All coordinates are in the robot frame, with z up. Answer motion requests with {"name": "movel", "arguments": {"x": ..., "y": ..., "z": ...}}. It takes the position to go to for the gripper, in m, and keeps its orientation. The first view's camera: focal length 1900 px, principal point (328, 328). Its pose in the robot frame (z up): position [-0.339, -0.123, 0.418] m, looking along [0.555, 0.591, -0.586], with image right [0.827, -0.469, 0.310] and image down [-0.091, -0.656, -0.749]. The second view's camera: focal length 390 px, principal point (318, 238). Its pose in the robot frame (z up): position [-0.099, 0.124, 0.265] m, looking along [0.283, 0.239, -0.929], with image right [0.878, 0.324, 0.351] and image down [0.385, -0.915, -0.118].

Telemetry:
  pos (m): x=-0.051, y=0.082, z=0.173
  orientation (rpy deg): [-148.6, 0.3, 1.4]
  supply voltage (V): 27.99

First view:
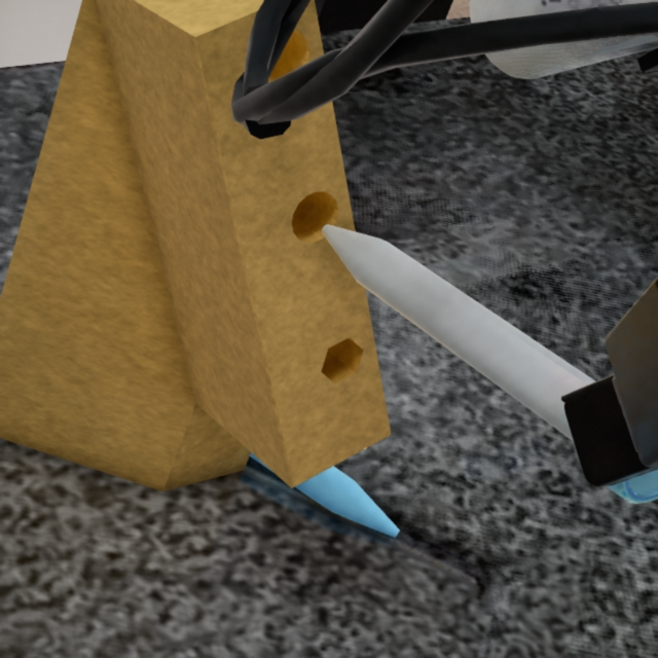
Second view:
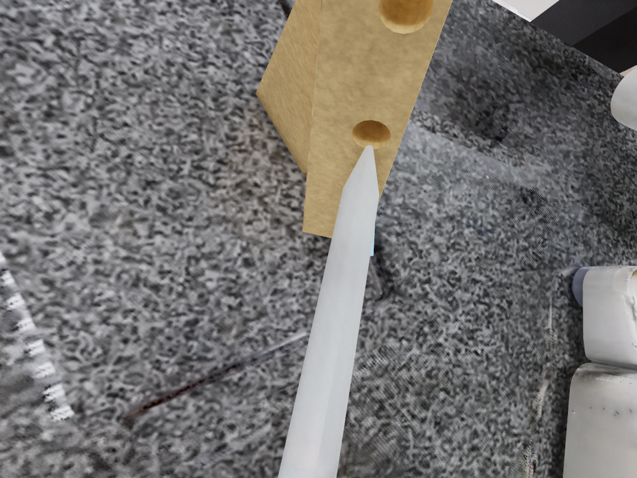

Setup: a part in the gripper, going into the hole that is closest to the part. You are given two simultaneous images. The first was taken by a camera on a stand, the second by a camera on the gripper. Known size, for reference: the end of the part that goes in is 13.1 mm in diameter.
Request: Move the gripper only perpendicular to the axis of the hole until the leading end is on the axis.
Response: {"name": "movel", "arguments": {"x": -0.052, "y": 0.083, "z": 0.175}}

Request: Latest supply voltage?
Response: 27.99 V
